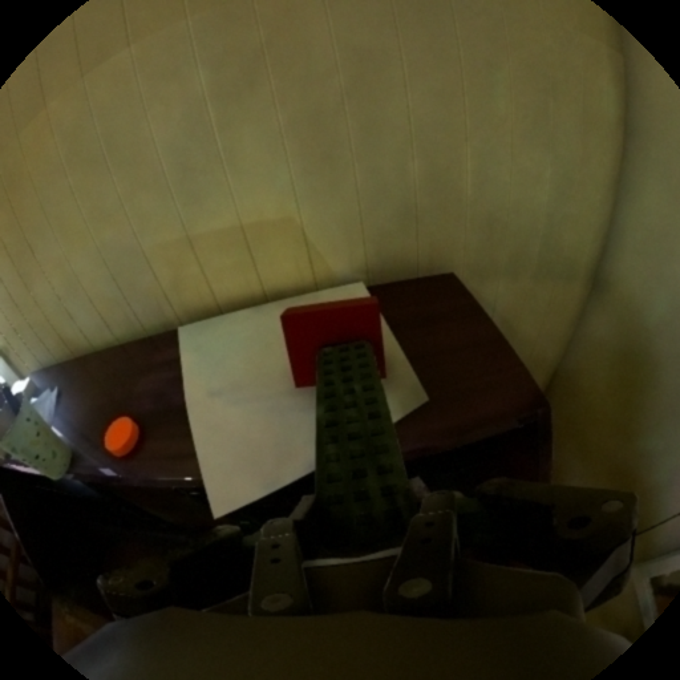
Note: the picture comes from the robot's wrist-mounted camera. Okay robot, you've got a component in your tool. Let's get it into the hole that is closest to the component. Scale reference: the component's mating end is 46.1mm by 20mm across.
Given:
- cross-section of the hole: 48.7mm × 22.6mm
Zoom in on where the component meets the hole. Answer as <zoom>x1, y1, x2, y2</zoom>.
<zoom>260, 250, 520, 510</zoom>
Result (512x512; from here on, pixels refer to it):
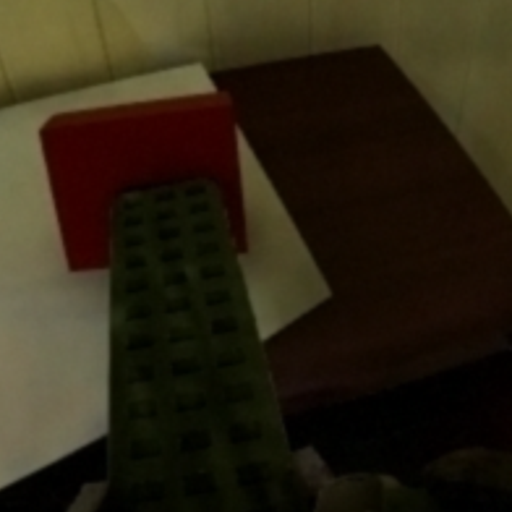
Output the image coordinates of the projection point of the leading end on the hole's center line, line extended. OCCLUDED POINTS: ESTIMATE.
[169, 214]
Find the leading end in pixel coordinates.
[166, 201]
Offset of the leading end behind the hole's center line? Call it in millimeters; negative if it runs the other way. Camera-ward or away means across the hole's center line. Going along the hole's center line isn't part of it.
-6.2
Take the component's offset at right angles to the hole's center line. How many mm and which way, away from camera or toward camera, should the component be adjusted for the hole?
6.2 mm away from the camera.
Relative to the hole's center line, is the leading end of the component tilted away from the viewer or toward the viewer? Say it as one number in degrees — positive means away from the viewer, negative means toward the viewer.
-11
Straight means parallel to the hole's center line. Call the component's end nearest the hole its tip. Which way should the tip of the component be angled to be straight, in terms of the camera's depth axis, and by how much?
Away from the camera, 11°
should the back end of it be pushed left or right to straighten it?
left
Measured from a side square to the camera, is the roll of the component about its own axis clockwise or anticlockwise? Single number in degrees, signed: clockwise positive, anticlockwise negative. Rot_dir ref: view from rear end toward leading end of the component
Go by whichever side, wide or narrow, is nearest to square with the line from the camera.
-5
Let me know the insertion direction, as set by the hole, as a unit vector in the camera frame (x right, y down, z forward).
[0.04, -0.33, 0.94]
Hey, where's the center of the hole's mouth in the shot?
[170, 204]
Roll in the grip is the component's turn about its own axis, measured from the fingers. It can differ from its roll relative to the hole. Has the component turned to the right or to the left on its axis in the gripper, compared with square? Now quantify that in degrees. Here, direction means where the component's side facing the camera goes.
right, 1 degree
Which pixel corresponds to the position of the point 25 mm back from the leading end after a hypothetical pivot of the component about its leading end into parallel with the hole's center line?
[164, 224]
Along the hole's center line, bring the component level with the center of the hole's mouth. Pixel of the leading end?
[167, 191]
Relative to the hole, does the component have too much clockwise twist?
No.
